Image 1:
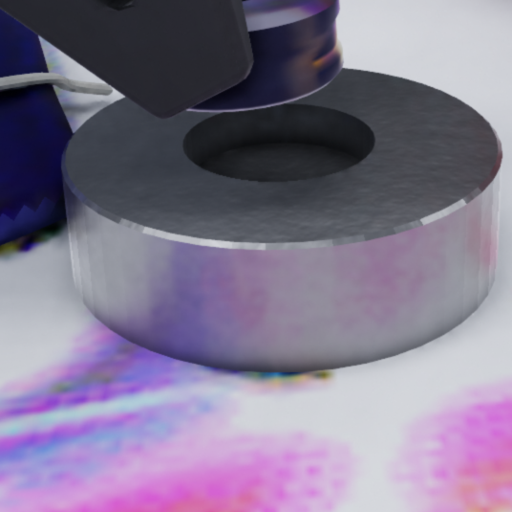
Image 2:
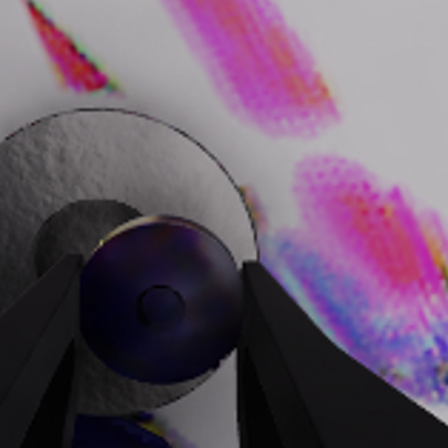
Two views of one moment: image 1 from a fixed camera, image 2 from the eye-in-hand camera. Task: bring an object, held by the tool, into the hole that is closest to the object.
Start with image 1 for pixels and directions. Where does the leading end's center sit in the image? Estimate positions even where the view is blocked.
(239, 76)
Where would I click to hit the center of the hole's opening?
(278, 139)
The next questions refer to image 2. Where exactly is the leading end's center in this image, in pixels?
(162, 290)
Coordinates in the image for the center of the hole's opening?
(98, 268)
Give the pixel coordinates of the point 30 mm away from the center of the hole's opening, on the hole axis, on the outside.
(76, 301)
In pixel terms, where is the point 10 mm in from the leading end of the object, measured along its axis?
(160, 306)
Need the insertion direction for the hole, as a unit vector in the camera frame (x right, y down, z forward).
[0.03, 0.10, 0.99]
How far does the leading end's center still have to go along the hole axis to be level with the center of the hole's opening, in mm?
14.7 mm
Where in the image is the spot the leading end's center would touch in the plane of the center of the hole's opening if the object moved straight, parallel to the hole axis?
(163, 275)
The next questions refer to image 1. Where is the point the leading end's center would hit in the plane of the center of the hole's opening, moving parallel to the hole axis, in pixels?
(244, 175)
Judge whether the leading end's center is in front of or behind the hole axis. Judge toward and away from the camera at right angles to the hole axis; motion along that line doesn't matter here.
in front
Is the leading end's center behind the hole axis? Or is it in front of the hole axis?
in front
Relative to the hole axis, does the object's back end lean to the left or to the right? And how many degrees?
3° left
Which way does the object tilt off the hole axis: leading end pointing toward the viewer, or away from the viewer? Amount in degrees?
1° toward
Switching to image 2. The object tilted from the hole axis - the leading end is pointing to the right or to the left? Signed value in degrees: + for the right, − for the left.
0
